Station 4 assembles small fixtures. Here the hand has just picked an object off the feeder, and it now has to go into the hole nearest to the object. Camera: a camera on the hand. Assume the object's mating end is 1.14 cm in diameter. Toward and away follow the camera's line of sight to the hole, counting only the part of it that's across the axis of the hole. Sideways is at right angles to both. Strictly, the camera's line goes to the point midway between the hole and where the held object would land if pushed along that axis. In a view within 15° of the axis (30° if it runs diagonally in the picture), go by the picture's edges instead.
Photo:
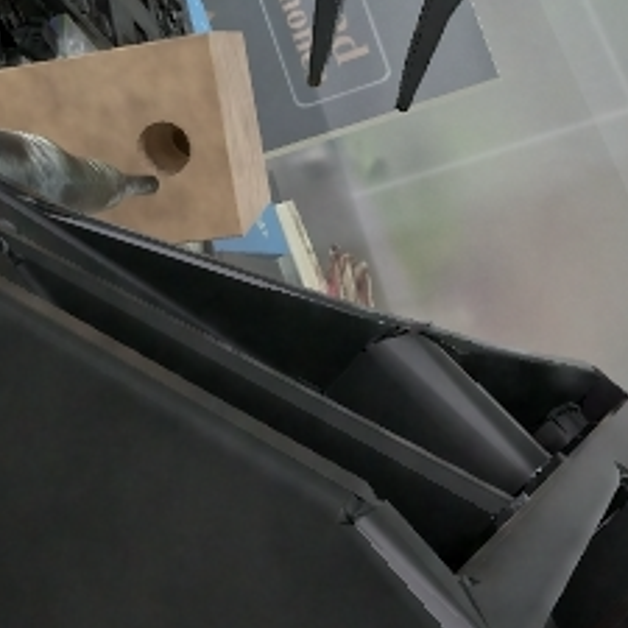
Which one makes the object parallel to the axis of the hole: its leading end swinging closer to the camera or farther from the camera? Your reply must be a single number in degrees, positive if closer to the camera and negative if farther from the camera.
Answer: -3
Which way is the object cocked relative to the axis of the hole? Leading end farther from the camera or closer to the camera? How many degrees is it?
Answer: closer, 3°
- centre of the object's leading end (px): (149, 184)
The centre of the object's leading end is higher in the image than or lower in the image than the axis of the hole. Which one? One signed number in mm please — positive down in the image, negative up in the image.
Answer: 5.4
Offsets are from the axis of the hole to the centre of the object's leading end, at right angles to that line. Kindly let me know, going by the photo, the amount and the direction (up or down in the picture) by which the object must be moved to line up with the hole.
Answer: Up, 5.4 mm
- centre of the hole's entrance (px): (163, 149)
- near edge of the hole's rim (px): (187, 136)
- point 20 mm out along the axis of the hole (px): (139, 160)
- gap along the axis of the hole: 14.6 mm
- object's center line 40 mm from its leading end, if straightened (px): (89, 221)
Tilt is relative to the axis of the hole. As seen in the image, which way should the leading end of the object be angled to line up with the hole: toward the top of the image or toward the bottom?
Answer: top
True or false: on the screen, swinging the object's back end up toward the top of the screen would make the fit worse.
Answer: True
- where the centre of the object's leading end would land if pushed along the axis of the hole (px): (166, 174)
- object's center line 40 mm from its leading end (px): (63, 188)
